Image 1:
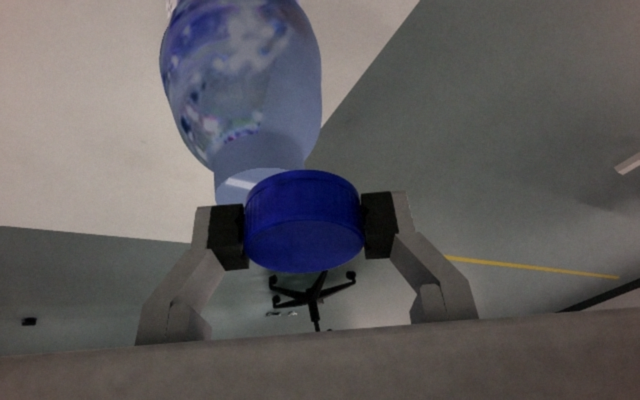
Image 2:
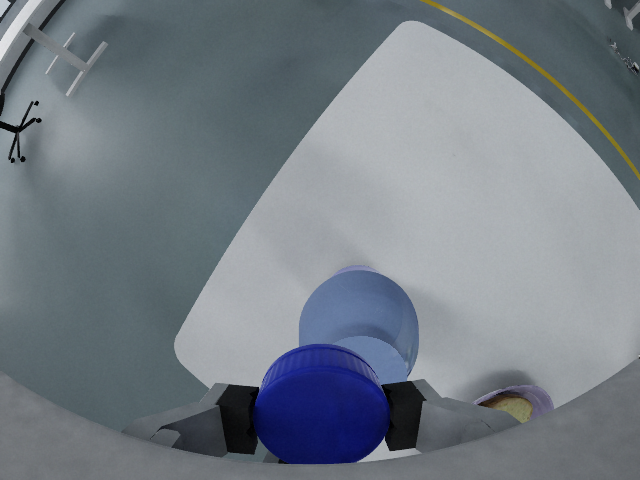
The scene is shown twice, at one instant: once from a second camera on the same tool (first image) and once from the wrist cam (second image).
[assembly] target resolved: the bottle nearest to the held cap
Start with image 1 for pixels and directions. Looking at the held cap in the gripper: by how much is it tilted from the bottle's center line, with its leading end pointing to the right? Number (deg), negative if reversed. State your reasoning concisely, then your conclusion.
Leading end at (303, 204)
10 mm back along its center line: (304, 229)
If it were straight, that would be at (308, 229)
The difference has a component of 3.8 px to the left
At about 2.93 px/mm, that's 3.8 / 2.93 = 1.3 mm
Its rear end leans asin(1.3 / 10) = 7° that way, so its leading end points to the right
So: 7
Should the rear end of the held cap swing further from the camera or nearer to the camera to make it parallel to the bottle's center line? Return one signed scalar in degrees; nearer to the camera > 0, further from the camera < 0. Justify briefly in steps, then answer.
If it were straight, the held cap would be seen about 57° from end-on
It's seen about 56° from end-on
Its rear end leans 57 - 56 = 1° nearer to the camera, so its leading end points further from the camera
So: -1
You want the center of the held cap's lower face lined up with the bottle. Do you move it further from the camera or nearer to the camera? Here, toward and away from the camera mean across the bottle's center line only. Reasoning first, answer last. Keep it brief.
Image 1: leading end at (303, 204), bottle at (263, 196)
Image 2: leading end at (320, 396), bottle at (360, 379)
Let g be the gap along the axis, d the offset away from image 1's camera, and s the offset to the right in image 1
s ≈ 13.5 mm
In image 1 it looks 5.0 mm out along the axis: 0.82 g + 0.57 d - 0.03 s = 5.0
In image 2 it looks 5.4 mm out along the axis: 0.43 g - 0.9 d - 0.09 s = 5.4
Solving: g = 8.8 mm, d = -3.2 mm
So: Further
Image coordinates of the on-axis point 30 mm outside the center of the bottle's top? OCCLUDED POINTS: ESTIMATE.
(274, 270)
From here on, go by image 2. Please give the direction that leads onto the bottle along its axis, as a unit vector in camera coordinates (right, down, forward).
[0.12, 0.07, 0.99]
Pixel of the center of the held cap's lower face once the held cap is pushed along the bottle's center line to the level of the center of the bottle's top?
(323, 385)
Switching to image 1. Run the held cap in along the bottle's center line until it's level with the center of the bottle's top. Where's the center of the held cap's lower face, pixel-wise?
(298, 185)
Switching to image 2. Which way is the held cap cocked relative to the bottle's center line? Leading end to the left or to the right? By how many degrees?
8° left
